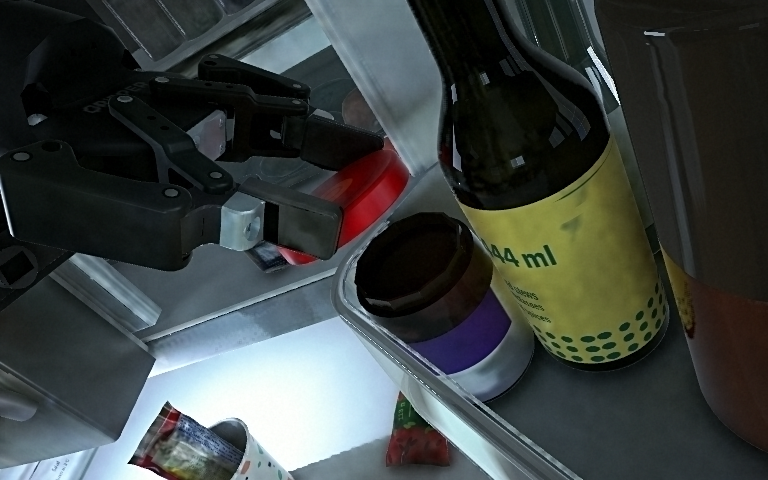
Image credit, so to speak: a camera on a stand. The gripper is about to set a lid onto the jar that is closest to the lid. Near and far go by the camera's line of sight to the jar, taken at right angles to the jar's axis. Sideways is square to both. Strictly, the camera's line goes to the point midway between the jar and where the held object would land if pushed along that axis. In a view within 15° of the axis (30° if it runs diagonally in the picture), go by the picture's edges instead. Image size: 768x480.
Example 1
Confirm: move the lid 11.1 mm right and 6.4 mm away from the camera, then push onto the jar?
No. Swing the lid's rear end 2° right and 13° toward the camera, pivoting on its bottom. Then make that move, and push it straight on.

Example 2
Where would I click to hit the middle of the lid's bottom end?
(347, 214)

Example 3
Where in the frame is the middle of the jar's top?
(405, 253)

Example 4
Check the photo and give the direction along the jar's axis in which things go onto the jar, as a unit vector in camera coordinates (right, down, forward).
[0.48, 0.68, 0.55]

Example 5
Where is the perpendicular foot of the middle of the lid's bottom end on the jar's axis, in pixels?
(364, 193)

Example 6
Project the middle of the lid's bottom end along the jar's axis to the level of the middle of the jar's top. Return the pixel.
(390, 273)
